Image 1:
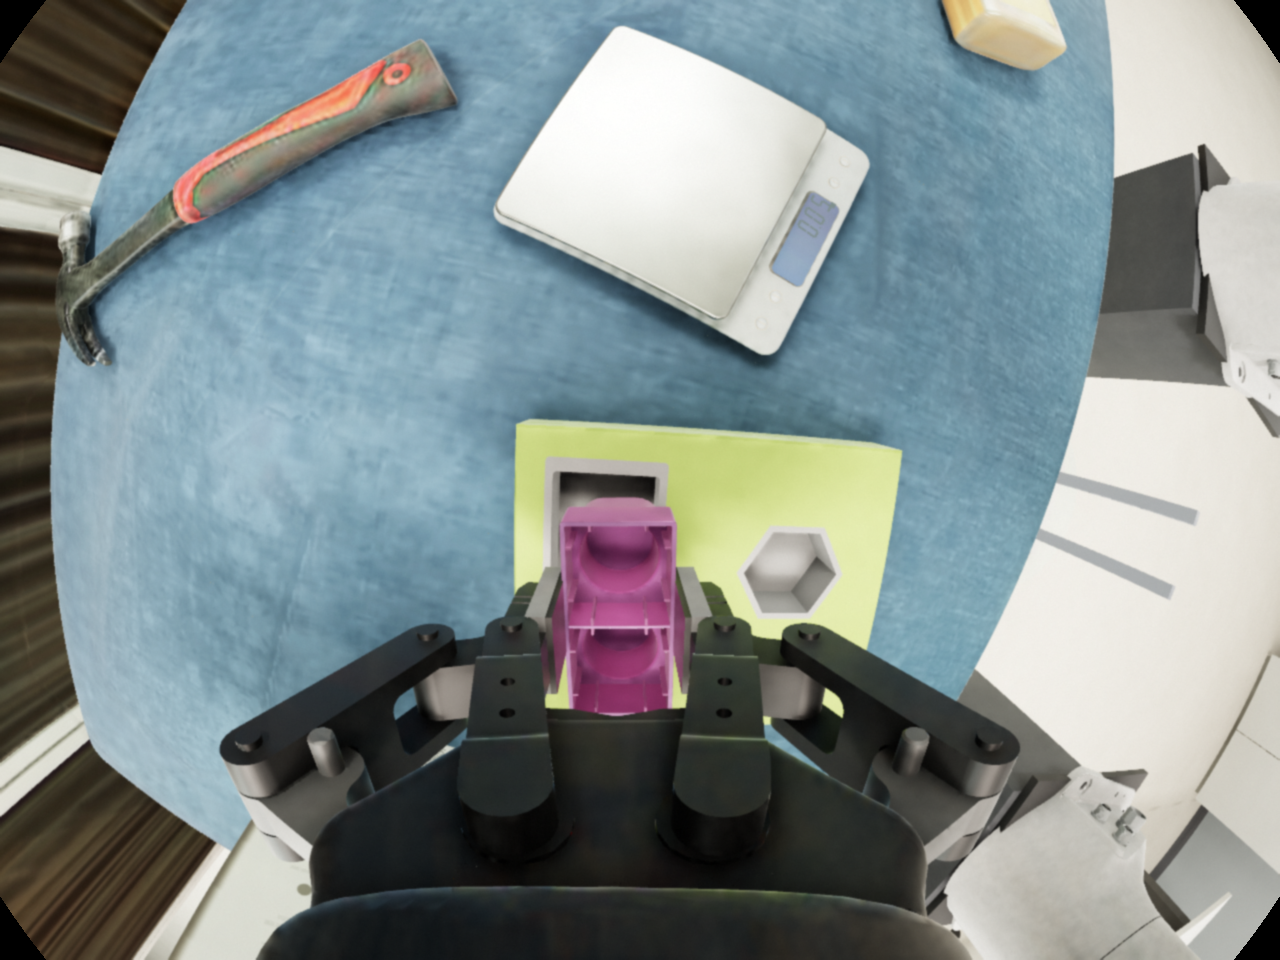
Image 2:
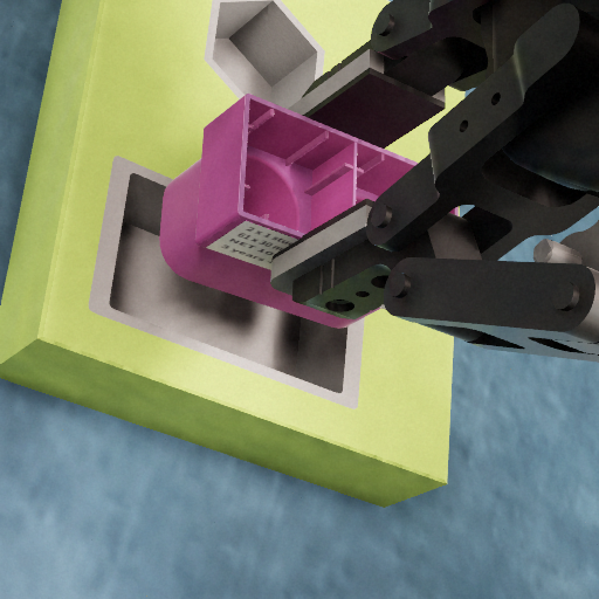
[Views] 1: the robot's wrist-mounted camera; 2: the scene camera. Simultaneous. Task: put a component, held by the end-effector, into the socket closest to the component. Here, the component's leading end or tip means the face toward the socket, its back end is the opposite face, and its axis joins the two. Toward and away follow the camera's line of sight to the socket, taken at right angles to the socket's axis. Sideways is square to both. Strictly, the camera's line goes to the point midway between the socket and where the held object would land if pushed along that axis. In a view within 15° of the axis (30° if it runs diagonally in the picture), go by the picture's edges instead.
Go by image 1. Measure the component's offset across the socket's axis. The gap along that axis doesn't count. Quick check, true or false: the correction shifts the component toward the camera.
True

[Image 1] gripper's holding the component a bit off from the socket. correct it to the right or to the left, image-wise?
to the left

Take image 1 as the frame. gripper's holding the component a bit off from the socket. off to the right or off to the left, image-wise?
to the right

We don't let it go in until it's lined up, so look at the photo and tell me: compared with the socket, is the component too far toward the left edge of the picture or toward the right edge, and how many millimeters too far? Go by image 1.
Toward the right edge, 7.0 mm

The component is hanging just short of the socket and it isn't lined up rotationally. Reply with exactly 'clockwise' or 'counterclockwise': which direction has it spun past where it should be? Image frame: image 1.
counterclockwise

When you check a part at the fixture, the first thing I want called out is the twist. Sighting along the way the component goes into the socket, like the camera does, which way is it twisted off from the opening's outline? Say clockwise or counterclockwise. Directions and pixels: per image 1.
counterclockwise
